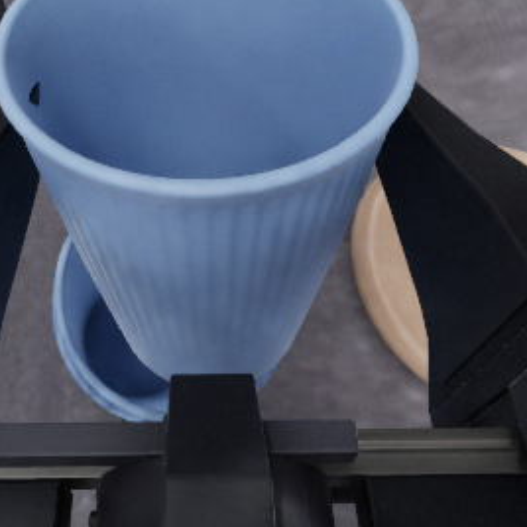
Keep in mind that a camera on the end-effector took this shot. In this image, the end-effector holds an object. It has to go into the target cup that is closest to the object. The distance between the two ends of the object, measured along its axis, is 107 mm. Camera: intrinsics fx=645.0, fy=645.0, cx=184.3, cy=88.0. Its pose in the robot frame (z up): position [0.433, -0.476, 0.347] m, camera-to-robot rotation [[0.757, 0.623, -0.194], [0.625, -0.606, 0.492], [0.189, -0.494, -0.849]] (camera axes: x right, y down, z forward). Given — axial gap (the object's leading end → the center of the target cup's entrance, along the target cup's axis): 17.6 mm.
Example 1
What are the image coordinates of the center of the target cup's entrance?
(178, 285)
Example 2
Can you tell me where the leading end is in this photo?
(209, 300)
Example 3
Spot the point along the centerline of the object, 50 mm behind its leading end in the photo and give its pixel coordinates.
(206, 201)
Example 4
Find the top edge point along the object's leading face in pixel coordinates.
(208, 225)
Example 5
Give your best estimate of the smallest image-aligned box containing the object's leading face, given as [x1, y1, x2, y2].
[119, 225, 299, 392]
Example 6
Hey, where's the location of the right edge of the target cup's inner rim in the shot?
(287, 290)
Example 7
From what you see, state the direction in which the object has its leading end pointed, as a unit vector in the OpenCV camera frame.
[0.04, 0.73, 0.68]
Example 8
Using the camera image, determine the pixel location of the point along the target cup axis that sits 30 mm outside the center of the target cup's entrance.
(196, 262)
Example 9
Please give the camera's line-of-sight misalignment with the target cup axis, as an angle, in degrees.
17°
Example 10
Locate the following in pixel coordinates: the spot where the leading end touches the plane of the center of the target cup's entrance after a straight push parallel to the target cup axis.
(197, 311)
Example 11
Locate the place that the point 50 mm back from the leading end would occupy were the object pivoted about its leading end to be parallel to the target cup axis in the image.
(254, 256)
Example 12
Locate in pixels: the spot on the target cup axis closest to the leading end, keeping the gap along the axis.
(188, 272)
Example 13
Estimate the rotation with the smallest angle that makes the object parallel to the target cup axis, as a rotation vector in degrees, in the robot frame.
[5, 21, 0]
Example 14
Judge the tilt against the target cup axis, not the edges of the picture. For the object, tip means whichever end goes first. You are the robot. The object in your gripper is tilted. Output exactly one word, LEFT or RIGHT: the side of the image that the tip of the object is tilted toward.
RIGHT
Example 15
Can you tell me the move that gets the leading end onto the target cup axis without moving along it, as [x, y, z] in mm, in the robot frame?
[-10.3, 2.1, 0.0]
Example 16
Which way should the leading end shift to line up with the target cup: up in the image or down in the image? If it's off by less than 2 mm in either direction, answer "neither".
Up
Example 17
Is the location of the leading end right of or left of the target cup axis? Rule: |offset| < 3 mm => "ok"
Right
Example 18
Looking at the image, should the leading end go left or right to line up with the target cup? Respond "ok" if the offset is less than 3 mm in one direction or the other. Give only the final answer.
Left
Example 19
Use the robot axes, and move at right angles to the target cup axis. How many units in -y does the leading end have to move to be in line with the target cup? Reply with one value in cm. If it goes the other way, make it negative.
-0.2
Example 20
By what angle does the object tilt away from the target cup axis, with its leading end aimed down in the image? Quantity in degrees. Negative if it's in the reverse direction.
17
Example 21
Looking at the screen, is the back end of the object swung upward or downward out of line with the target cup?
upward
